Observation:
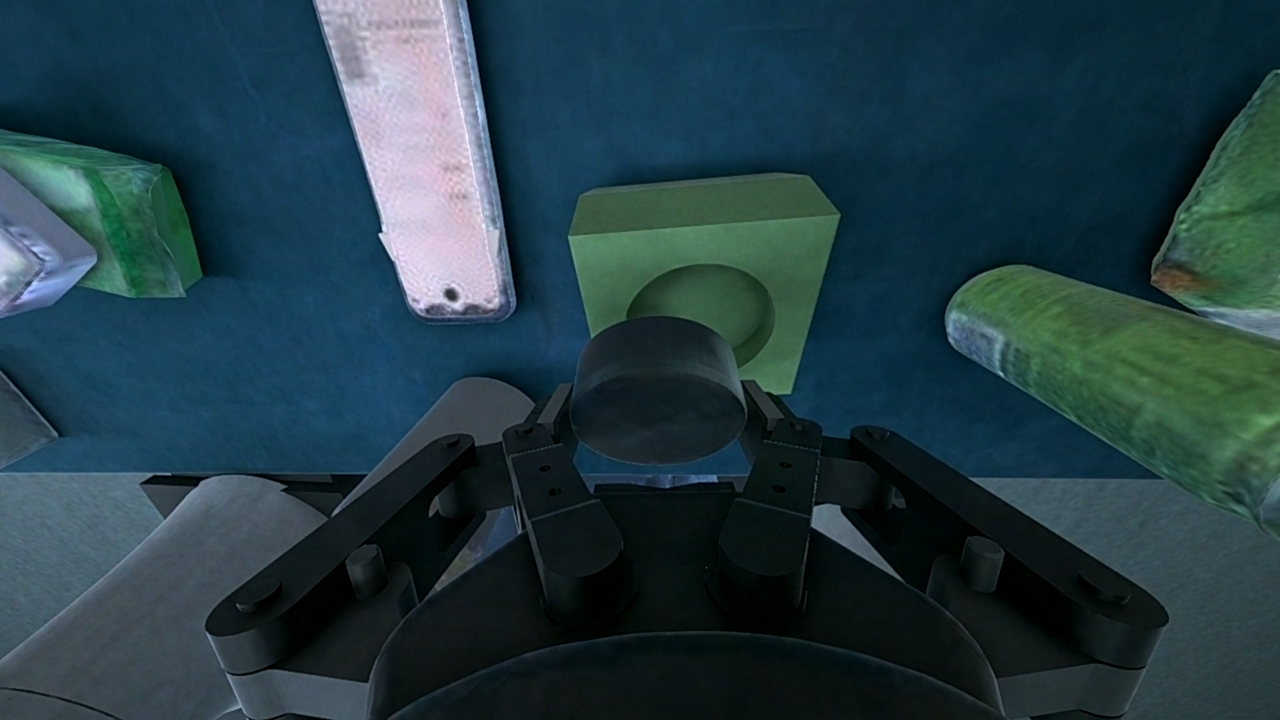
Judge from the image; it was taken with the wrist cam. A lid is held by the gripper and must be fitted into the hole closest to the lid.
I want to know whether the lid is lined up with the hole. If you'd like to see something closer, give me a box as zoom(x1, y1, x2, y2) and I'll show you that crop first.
zoom(480, 120, 900, 540)
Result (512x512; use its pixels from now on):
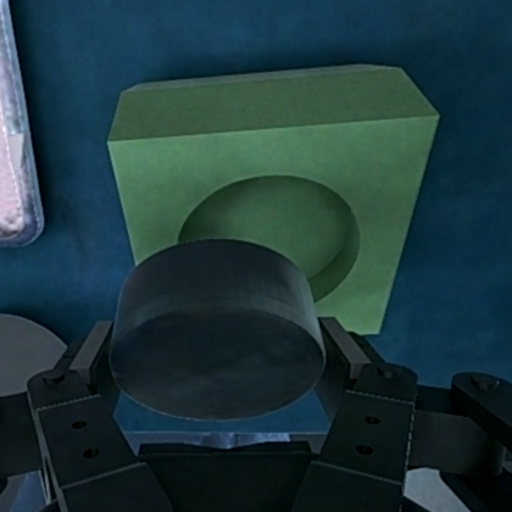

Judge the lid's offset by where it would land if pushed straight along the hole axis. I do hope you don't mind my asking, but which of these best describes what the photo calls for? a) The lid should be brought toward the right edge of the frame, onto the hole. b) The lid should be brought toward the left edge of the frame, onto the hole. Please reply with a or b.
a

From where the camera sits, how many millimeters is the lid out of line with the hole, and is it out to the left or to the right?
19 mm, to the left

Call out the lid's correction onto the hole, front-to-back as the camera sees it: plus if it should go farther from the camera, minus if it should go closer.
+6 mm

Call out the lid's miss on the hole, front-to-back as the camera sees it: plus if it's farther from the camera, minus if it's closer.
-6 mm

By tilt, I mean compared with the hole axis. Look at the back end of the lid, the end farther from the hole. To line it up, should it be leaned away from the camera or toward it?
Toward it

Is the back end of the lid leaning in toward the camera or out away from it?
away

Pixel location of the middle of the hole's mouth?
(267,254)

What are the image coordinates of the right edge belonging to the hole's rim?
(360,245)

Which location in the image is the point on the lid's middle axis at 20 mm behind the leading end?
(216,361)

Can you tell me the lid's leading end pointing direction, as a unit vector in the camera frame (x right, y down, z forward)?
[0.00, -0.75, 0.66]

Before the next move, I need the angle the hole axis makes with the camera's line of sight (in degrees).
41 degrees

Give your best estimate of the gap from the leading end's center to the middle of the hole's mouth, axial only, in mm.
30 mm

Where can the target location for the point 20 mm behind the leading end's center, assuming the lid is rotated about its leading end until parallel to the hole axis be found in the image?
(216,358)

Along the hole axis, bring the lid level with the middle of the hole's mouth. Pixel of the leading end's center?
(212,248)
